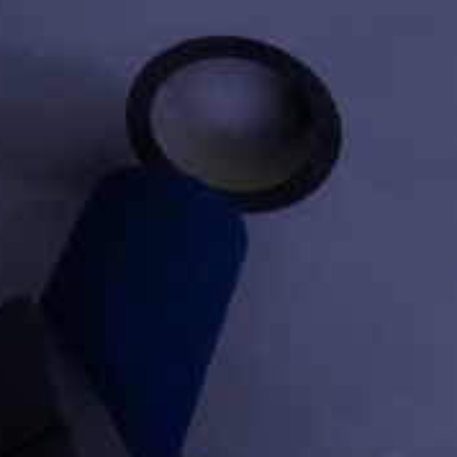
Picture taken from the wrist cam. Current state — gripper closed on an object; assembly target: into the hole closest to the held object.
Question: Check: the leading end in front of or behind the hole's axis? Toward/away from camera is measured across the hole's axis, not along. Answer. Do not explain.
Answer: Behind
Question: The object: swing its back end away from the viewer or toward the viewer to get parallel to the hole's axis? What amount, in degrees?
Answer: Toward, 8.4°
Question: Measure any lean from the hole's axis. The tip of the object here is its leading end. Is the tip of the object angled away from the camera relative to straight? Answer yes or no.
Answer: no
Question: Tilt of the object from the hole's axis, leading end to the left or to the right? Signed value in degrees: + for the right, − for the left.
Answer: 3.7
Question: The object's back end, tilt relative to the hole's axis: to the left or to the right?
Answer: Left
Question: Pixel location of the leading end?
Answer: (167, 222)
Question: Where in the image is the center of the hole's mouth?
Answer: (232, 129)
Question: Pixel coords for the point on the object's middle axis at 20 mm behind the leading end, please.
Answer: (100, 391)
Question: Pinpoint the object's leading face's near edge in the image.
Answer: (182, 167)
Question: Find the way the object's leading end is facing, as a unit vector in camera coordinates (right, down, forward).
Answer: [0.26, -0.64, 0.72]
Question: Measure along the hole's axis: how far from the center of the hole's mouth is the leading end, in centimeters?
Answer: 1.2 cm
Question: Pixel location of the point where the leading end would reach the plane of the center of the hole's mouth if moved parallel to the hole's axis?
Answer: (190, 149)
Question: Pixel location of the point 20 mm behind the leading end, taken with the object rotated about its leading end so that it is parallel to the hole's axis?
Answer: (120, 375)
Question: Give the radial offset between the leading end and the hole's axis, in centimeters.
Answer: 0.5 cm
